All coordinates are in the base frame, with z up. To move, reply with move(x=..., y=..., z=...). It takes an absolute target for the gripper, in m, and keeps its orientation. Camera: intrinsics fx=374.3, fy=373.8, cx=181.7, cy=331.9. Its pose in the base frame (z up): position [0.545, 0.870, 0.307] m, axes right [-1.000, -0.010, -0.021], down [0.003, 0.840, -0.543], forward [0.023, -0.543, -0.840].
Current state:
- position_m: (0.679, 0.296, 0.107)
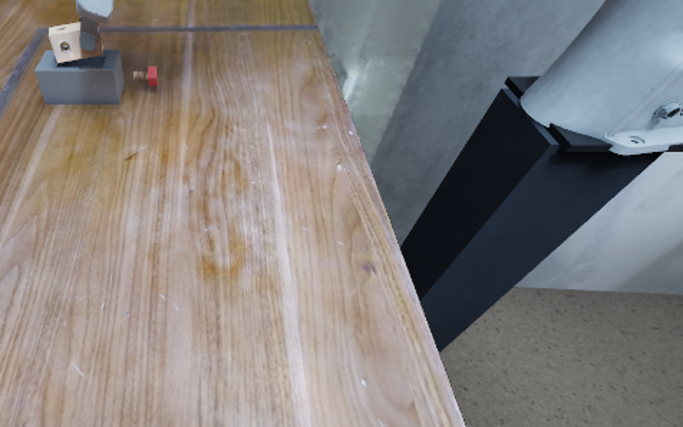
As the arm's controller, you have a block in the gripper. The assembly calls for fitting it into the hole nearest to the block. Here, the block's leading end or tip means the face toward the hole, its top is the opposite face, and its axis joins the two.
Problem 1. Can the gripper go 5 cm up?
move(x=0.679, y=0.296, z=0.157)
